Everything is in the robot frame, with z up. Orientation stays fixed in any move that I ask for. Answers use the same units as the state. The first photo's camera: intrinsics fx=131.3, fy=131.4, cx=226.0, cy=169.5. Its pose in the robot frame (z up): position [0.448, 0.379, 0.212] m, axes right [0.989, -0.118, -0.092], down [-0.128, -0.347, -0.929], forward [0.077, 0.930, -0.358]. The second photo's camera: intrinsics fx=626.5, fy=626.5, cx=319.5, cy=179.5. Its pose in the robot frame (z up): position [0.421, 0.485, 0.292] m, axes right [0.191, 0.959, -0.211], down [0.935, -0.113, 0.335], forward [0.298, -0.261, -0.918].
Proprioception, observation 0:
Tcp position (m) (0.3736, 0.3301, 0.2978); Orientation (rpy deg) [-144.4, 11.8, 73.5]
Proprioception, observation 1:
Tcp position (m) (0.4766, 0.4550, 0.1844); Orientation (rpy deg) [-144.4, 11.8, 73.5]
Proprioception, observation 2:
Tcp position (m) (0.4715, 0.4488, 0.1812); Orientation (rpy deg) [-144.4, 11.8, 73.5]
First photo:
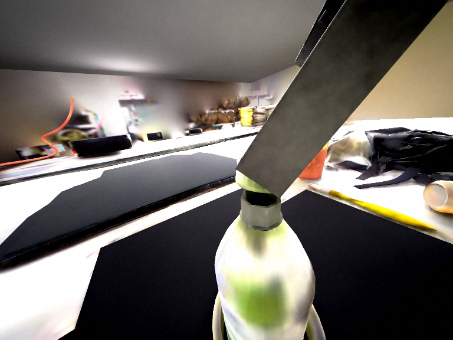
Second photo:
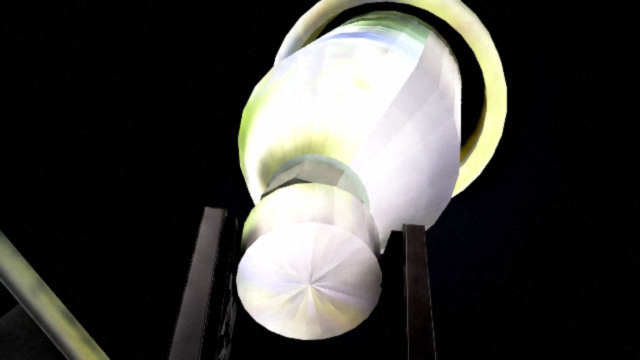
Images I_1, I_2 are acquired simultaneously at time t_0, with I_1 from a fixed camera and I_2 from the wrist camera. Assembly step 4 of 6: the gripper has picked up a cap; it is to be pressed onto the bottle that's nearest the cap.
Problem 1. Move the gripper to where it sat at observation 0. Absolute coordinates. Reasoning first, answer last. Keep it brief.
Now at (0.4715, 0.4488, 0.1812)
Move by (-0.0979, -0.1187, 0.1166)
x: 0.4715 - 0.0979 = 0.3736
y: 0.4488 - 0.1187 = 0.3301
z: 0.1812 + 0.1166 = 0.2978
Answer: (0.3736, 0.3301, 0.2978)
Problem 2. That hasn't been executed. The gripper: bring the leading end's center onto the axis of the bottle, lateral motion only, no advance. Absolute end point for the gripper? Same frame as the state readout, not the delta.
(0.4713, 0.4459, 0.1812)
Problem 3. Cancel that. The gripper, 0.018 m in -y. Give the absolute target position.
(0.4715, 0.4308, 0.1812)
